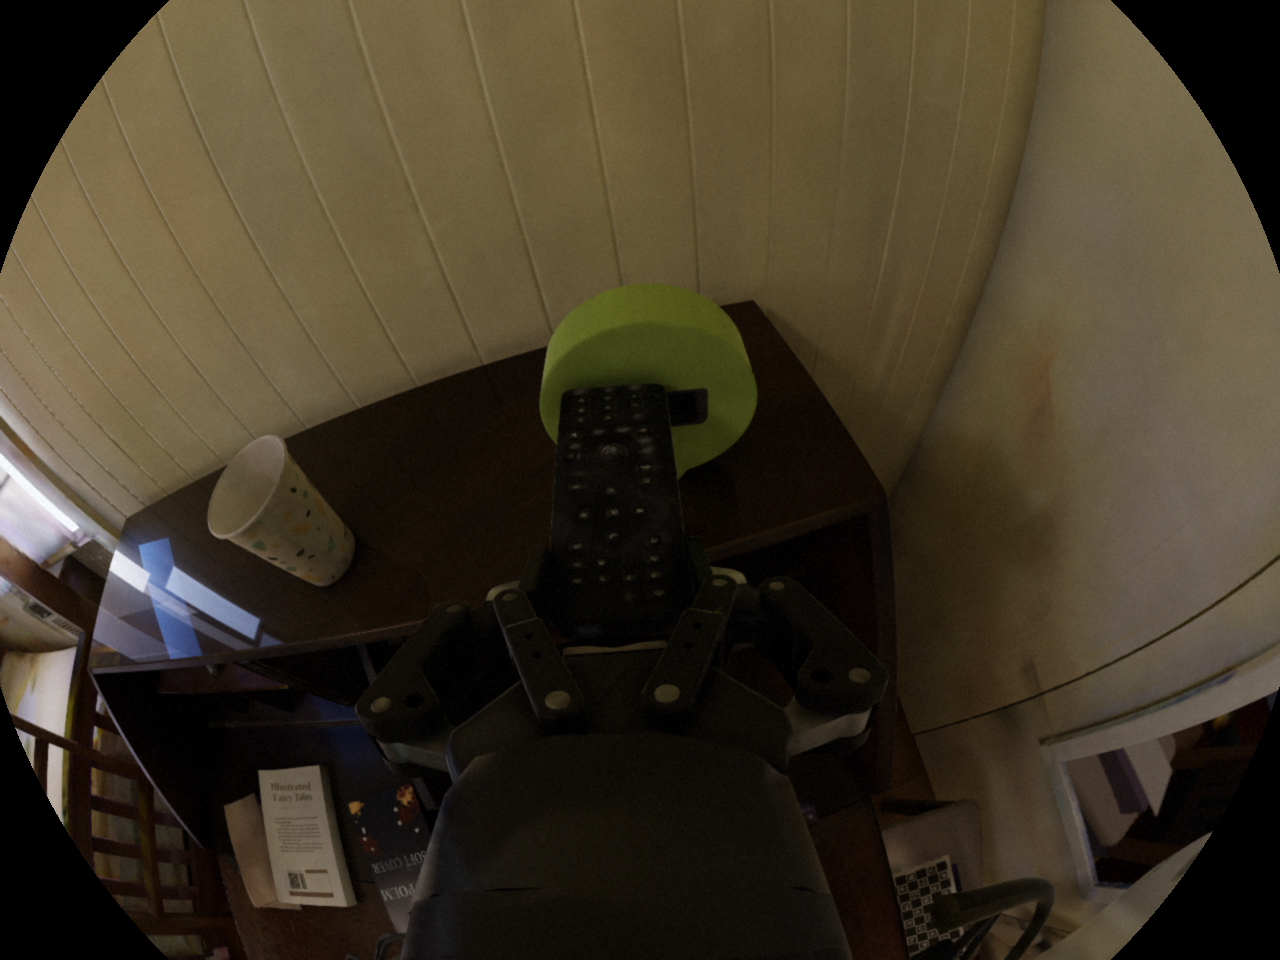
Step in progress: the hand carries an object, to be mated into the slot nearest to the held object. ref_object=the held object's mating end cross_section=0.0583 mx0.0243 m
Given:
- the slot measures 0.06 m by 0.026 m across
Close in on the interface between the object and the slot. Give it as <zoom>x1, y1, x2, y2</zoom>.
<zoom>410, 270, 820, 680</zoom>
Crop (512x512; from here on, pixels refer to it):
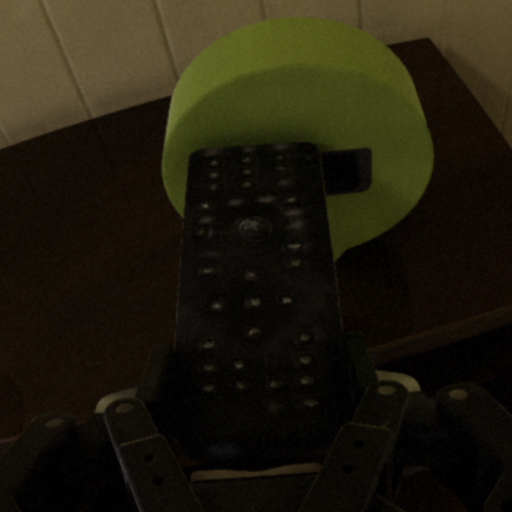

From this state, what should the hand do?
Turn the object 4° counterclockwise, as seen from its tail end. Shift the object 20.3 mm right and 16.2 mm away from the camera. Then guide it straight in.

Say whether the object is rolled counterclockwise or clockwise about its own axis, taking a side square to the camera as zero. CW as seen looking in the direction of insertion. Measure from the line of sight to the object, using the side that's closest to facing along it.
Counterclockwise

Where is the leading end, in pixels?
[255, 161]

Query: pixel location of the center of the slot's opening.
[299, 177]

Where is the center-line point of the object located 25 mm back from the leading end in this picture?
[256, 201]

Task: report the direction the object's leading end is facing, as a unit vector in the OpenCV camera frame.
[-0.05, -0.80, 0.60]

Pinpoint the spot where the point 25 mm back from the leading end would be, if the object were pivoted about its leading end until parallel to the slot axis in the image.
[255, 202]

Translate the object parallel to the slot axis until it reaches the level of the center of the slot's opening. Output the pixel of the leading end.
[255, 155]

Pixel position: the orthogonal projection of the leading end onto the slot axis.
[299, 183]
